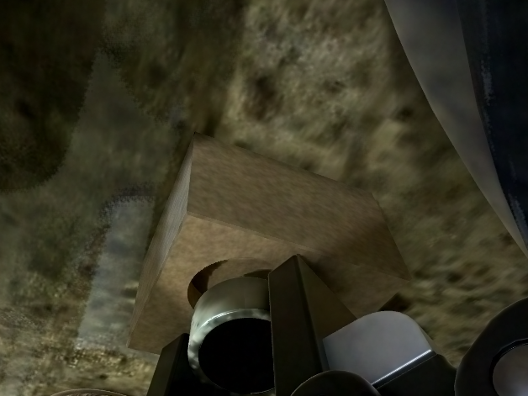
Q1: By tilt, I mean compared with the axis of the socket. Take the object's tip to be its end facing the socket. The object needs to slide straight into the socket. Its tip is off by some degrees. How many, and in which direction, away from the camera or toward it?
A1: 16 degrees, away from the camera.
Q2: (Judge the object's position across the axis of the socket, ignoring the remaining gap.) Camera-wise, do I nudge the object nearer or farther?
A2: nearer
